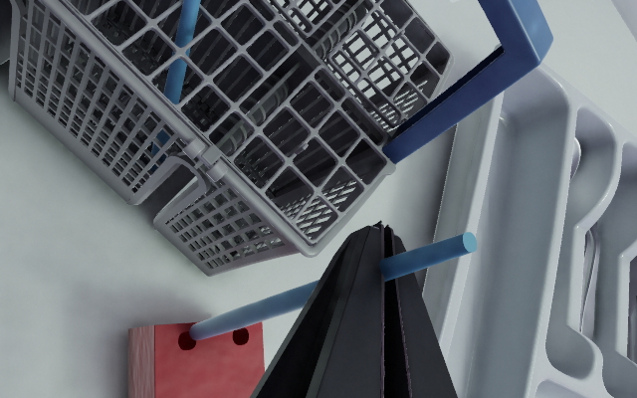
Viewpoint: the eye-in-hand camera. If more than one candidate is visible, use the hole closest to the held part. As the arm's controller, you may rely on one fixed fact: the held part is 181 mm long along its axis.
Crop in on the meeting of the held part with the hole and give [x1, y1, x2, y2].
[150, 280, 250, 380]
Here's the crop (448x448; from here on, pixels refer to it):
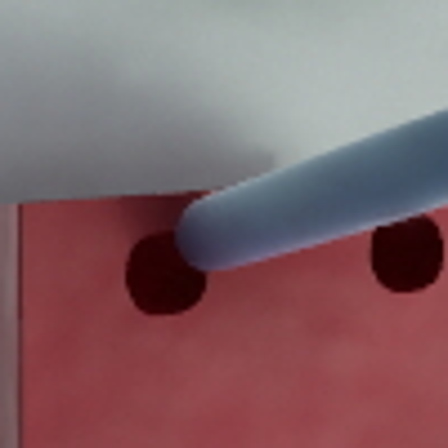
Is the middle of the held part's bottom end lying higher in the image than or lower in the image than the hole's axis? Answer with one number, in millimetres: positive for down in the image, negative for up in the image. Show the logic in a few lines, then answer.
Leading end at [212, 234], hole at [167, 273]
Gap along the axis ≈ 4.1 mm
Pushed straight in, it lands at [199, 235]
Its miss has a component of 35.6 px up in the image
Scale that way ≈ 9.99 px/mm
Offset = 35.6 / 9.99 = 3.6 mm
=> -3.6
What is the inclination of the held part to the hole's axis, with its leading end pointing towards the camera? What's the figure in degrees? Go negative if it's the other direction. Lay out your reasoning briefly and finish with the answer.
If it were straight, the held part would be seen about 18° from end-on
It's seen about 15° from end-on
Its tail end leans 18 - 15 = 3° closer to the camera, so its leading end points farther from the camera
=> -3
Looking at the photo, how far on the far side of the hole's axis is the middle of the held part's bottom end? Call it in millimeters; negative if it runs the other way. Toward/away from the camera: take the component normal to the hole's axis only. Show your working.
Leading end at [212, 234], hole at [167, 273]
Gap along the axis ≈ 4.1 mm
Pushed straight in, it lands at [199, 235]
Its miss has a component of 32.7 px farther from the camera
Scale that way ≈ 9.63 px/mm
Offset = 32.7 / 9.63 = 3.4 mm
=> +3.4
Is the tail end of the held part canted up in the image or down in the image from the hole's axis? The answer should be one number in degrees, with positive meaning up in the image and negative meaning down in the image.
+3
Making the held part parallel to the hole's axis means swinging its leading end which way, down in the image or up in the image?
up
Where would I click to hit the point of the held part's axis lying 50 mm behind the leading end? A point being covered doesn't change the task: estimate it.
[362, 185]
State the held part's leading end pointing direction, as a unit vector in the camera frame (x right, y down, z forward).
[-0.44, 0.30, 0.85]
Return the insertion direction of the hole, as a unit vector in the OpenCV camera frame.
[-0.50, 0.23, 0.83]
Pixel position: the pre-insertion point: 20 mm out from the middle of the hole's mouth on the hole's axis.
[230, 270]
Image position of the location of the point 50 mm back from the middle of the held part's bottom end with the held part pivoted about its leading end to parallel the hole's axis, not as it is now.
[400, 220]
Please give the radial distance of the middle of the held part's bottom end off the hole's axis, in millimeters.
4.9 mm
